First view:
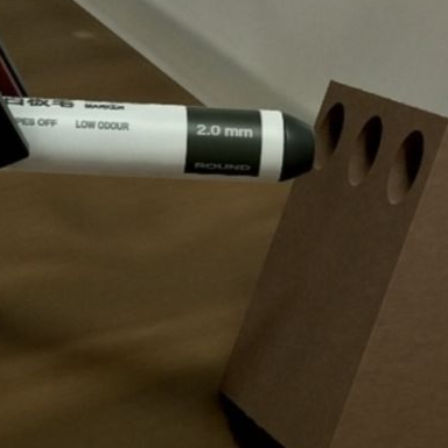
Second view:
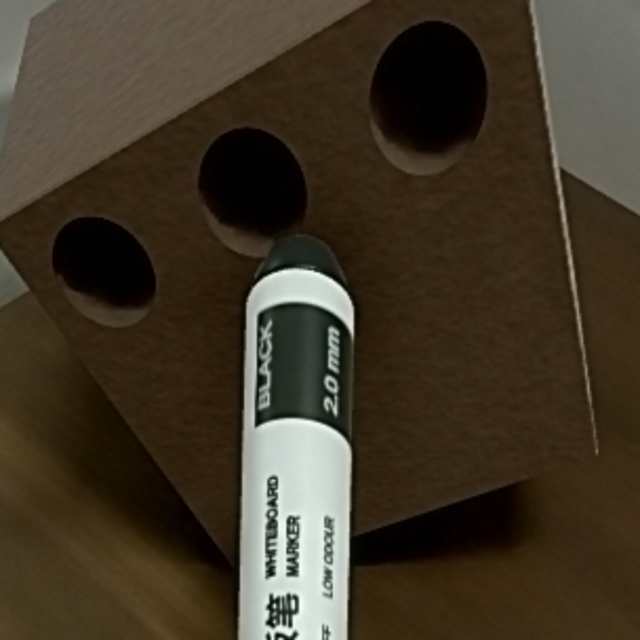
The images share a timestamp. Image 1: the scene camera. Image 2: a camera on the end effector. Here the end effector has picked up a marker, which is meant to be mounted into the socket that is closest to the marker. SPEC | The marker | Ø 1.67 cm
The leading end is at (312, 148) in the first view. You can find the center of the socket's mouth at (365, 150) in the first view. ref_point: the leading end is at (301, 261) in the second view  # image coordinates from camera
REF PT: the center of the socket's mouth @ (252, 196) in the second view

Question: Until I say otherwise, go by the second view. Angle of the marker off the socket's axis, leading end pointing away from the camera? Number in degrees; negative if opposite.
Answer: -19
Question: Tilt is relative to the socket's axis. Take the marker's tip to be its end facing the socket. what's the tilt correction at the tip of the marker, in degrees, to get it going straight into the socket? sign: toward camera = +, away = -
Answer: -19°
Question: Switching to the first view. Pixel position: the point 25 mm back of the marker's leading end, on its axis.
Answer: (204, 143)
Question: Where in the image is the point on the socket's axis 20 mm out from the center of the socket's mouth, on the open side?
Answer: (288, 123)
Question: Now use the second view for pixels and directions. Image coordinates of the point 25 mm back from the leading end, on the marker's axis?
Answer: (297, 422)
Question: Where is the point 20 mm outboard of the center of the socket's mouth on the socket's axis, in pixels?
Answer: (247, 281)
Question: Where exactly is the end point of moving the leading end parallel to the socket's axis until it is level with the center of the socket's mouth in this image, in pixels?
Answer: (303, 199)
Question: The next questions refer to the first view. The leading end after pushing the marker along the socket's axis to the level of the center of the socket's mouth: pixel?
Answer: (369, 168)
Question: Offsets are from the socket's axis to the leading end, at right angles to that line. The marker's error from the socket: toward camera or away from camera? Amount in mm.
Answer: Toward camera, 7.2 mm.
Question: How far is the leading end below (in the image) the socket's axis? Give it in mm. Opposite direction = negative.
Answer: 3.7
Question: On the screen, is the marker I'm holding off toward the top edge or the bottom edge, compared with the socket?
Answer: bottom
